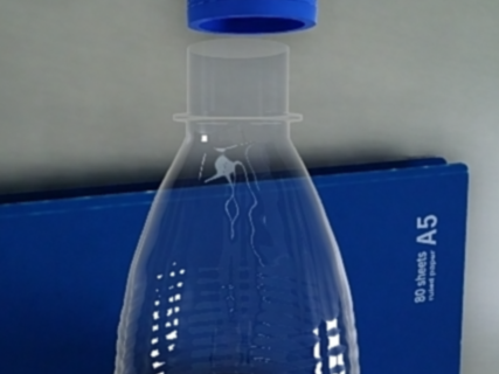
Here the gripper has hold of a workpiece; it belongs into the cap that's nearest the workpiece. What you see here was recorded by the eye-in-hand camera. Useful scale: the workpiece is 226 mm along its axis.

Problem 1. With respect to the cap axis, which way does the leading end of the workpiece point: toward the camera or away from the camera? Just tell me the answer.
away
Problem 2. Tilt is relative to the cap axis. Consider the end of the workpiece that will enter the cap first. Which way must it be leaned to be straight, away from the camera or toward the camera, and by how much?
Toward the camera, 5°
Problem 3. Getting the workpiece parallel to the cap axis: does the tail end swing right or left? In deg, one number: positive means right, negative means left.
0
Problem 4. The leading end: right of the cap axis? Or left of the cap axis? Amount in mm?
left, 3 mm
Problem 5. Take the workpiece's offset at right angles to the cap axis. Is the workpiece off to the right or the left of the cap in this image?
The left
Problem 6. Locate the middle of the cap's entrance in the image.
[251, 25]
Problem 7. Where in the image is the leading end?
[238, 49]
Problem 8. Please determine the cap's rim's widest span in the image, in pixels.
107 px
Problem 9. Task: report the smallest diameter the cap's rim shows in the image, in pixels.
16 px
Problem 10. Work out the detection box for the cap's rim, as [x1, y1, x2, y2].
[198, 16, 304, 33]
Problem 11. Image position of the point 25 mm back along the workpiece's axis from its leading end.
[237, 150]
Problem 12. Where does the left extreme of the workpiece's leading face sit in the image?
[187, 49]
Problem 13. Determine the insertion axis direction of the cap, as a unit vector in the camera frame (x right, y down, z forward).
[-0.01, -0.99, -0.14]
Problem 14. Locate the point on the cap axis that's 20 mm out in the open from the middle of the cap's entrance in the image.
[251, 107]
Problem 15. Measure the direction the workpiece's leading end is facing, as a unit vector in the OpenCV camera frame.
[0.00, -1.00, -0.06]
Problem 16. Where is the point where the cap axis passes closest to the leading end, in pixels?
[251, 49]
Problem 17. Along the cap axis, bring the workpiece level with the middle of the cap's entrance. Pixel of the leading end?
[238, 25]
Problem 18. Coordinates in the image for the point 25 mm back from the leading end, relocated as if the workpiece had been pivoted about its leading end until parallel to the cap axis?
[237, 149]
